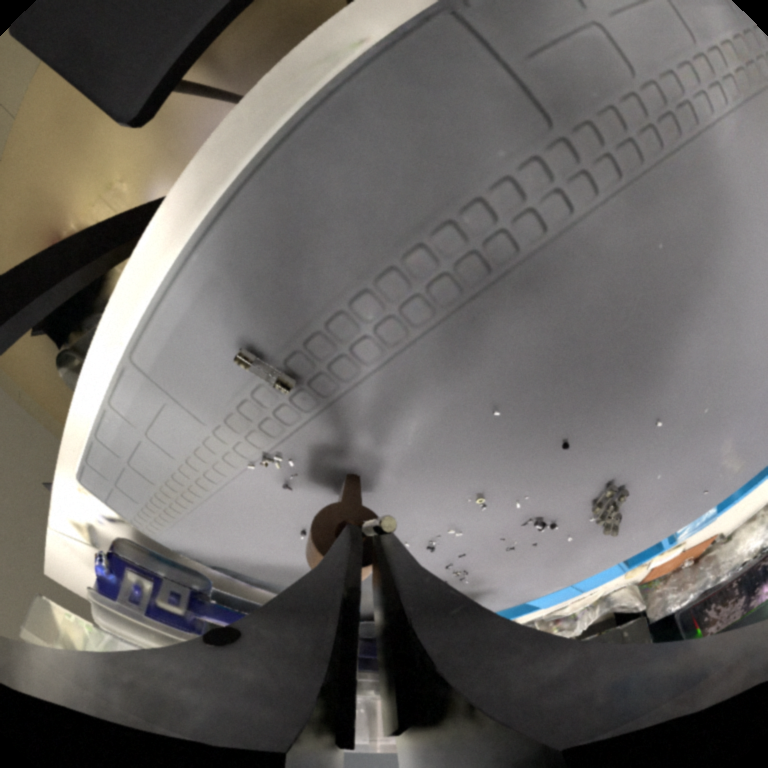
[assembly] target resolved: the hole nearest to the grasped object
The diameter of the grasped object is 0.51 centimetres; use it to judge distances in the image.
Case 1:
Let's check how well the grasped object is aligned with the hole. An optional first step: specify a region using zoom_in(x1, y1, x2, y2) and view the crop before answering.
zoom_in(280, 460, 430, 610)
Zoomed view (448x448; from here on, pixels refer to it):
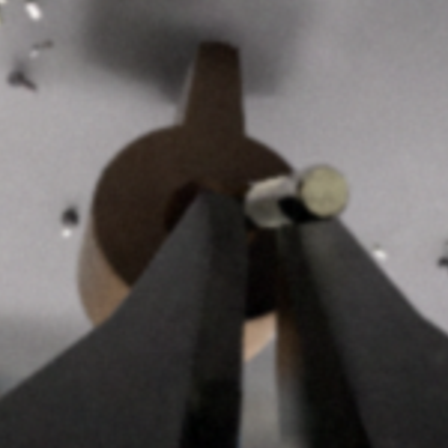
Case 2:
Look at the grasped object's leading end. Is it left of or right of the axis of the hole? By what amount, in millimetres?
right, 3.5 mm
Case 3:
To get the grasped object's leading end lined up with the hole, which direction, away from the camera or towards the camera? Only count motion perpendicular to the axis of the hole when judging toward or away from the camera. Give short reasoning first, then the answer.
Leading end at (250, 208), hole at (209, 219)
Gap along the axis ≈ 11.1 mm
Pushed straight in, it lands at (227, 252)
Its miss has a component of 22.4 px towards the camera
Scale that way ≈ 7.45 px/mm
Offset = 22.4 / 7.45 = 3.0 mm
So: away
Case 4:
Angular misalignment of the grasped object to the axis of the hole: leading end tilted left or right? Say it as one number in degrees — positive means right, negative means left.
-15
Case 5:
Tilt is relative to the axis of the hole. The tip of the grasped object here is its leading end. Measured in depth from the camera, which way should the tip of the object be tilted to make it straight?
Toward the camera
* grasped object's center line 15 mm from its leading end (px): (305, 196)
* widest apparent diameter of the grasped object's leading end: 48 px
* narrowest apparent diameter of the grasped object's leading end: 45 px
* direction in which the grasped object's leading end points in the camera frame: [-0.39, 0.44, 0.81]
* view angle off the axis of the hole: 30°
